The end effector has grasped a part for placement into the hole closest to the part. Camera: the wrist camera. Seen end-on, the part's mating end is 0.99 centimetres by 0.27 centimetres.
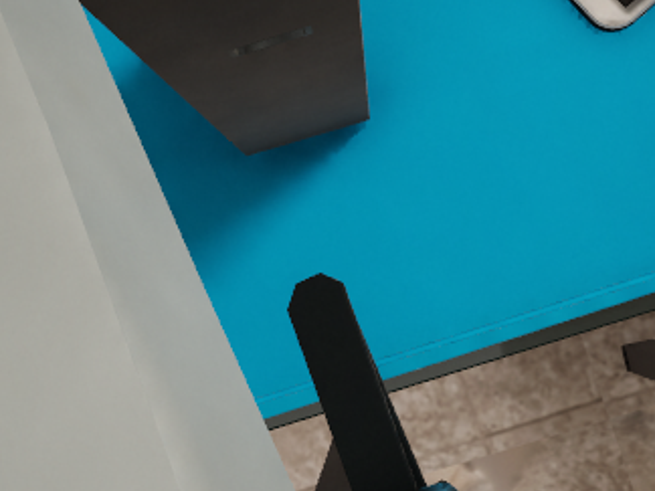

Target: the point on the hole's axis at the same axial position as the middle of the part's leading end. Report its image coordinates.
[332, 270]
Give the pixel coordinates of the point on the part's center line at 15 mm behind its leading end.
[347, 373]
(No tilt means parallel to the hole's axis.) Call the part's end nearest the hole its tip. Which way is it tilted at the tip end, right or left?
left
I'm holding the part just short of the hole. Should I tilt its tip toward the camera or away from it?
Toward the camera.
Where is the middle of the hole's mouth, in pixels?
[269, 42]
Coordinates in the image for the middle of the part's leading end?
[309, 276]
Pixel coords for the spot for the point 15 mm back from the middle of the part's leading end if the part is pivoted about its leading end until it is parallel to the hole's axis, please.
[337, 376]
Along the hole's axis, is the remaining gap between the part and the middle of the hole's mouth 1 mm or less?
no
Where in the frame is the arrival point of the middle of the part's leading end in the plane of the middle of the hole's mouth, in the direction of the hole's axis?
[247, 49]
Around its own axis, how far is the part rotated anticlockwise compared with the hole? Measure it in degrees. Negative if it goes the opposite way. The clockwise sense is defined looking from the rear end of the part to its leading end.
16
